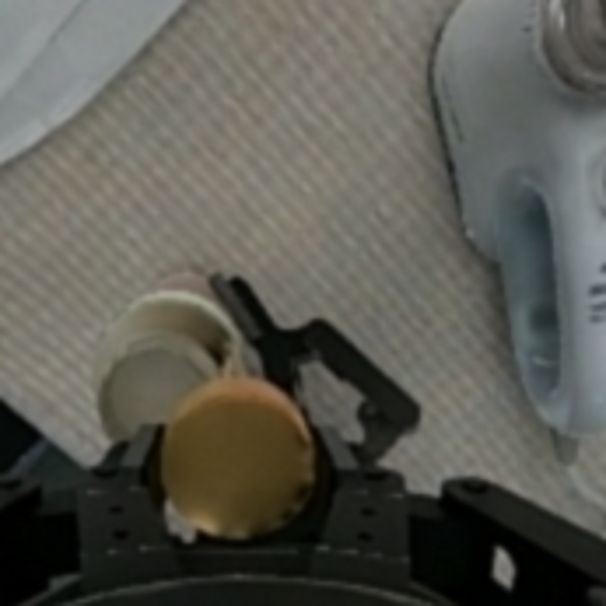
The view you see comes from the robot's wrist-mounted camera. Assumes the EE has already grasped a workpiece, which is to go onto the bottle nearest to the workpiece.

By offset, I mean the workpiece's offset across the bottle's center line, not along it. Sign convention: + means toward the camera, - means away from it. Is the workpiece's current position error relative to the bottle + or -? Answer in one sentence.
The error is -.
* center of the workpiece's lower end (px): x=236, y=447
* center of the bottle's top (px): x=156, y=408
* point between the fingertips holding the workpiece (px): x=237, y=465
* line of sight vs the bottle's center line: 17°
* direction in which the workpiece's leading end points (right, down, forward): [0.02, -0.31, 0.95]
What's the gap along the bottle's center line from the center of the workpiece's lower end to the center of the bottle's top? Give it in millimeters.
Can't tell exactly from this far: roughly 2 to 21 mm. A closer look would settle it.
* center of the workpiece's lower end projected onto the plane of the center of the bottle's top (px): x=236, y=439
